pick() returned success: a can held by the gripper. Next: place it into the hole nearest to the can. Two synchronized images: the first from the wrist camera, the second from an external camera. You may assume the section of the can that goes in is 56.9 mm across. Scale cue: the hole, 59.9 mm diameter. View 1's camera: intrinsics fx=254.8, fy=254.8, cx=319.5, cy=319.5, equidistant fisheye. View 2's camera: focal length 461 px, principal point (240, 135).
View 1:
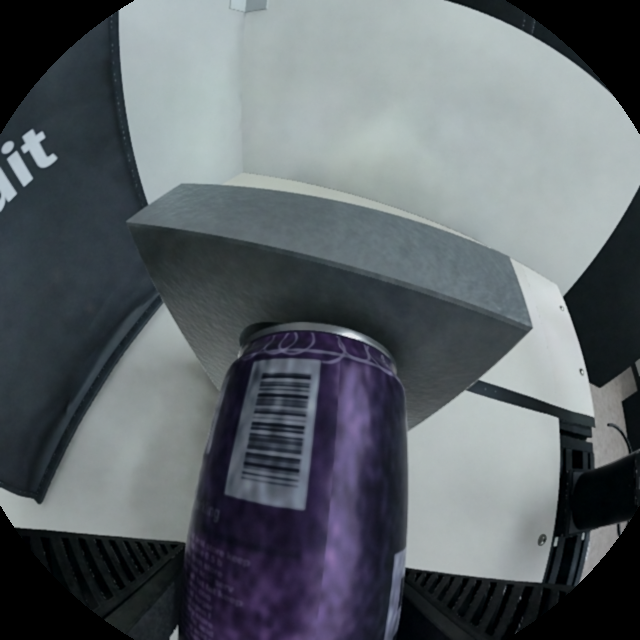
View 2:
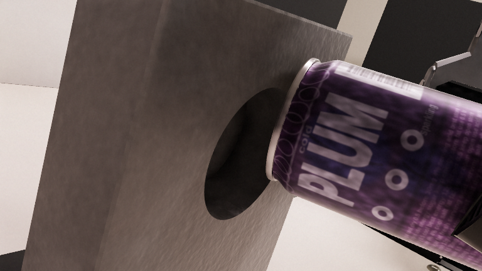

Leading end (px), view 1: (316, 369)
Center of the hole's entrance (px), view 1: (303, 370)
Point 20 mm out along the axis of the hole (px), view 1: (285, 412)
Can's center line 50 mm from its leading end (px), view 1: (299, 524)
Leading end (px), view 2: (290, 118)
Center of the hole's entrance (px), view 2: (252, 155)
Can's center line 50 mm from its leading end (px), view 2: (412, 162)
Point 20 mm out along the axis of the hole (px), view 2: (292, 176)
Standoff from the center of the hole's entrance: 7.3 mm
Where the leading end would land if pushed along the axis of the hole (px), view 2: (275, 112)
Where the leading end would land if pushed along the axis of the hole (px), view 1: (323, 352)
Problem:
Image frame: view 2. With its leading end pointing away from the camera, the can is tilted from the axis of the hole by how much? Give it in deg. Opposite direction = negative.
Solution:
-12
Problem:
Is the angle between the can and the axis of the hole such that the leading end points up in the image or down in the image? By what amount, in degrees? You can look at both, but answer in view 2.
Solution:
Down, 5°
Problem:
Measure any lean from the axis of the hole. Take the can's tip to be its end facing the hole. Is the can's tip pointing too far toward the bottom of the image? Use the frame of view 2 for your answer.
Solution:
Yes
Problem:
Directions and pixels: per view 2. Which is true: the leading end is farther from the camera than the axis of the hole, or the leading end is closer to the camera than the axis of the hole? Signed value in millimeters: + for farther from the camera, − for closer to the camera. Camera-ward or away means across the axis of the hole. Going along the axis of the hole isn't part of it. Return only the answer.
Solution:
2.1
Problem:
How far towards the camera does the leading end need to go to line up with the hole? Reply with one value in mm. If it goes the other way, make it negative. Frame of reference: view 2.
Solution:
2.1
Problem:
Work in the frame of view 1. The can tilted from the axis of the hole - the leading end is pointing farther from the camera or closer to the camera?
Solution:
Farther
